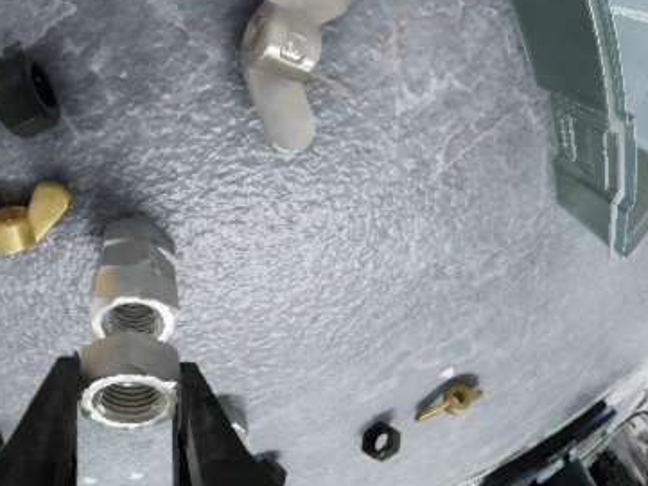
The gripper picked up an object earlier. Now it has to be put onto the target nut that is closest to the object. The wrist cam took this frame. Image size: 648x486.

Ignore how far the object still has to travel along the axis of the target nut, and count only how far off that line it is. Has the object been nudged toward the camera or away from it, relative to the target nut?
Away from it
